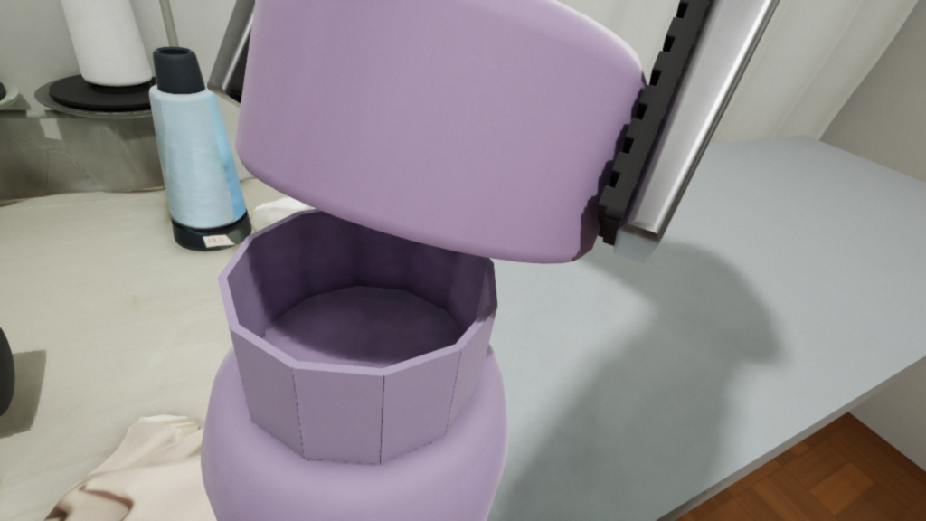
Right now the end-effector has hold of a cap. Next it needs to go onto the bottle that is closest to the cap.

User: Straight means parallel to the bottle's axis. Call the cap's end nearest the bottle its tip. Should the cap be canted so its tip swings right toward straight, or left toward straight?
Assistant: Right
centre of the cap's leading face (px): (423, 196)
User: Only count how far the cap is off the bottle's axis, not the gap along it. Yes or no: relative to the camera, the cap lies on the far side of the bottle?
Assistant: No
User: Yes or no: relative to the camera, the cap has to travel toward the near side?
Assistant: No
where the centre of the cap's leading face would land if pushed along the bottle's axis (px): (415, 278)
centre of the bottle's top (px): (367, 269)
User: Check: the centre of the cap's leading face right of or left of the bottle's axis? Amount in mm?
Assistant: 8.9 mm right
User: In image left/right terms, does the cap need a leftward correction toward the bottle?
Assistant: Yes
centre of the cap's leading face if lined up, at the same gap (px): (368, 187)
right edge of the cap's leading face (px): (576, 237)
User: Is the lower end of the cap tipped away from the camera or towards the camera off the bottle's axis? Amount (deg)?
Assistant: 17.3° towards
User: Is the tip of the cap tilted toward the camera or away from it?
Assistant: toward
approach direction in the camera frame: [-0.13, 0.80, 0.58]
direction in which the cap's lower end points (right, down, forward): [-0.28, 0.92, 0.28]
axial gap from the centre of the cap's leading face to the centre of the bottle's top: 17.0 mm
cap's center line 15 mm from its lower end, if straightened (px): (431, 104)
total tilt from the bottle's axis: 20.4°
